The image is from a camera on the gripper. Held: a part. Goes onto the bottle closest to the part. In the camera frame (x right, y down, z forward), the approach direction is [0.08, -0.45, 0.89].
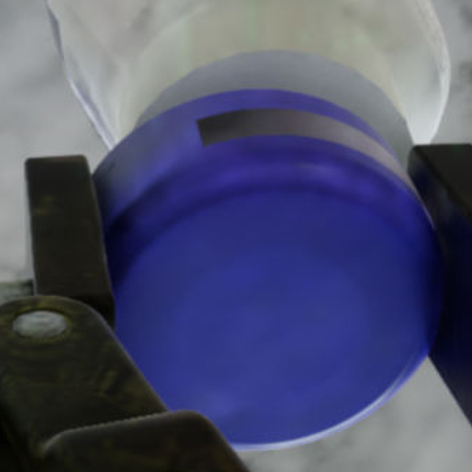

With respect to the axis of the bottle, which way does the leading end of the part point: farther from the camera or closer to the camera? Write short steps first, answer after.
Leading end at (240, 233)
10 mm back along its center line: (255, 282)
If it were straight, that would be at (246, 280)
The difference has a component of 3.5 px farther from the camera
At about 7.55 px/mm, that's 3.5 / 7.55 = 0.5 mm
Its rear end leans asin(0.5 / 10) = 3° that way, so its leading end points closer to the camera
Final answer: Closer

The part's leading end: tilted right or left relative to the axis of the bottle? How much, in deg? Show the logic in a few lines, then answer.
Leading end at (240, 233)
10 mm back along its center line: (255, 282)
If it were straight, that would be at (246, 280)
The difference has a component of 9.2 px right
At about 9.07 px/mm, that's 9.2 / 9.07 = 1.0 mm
Its rear end leans asin(1.0 / 10) = 6° that way, so its leading end points left
Final answer: Left, 6 degrees

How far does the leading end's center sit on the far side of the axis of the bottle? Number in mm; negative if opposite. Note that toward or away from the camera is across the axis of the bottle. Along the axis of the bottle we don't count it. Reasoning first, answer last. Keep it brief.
Leading end at (240, 233), bottle at (267, 182)
Gap along the axis ≈ 10.3 mm
Pushed straight on, it lands at (235, 189)
Its miss has a component of 3.4 px farther from the camera
Scale that way ≈ 7.03 px/mm
Offset = 3.4 / 7.03 = 0.5 mm
Final answer: 0.5

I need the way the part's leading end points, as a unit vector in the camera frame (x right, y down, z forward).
[-0.03, -0.47, 0.88]
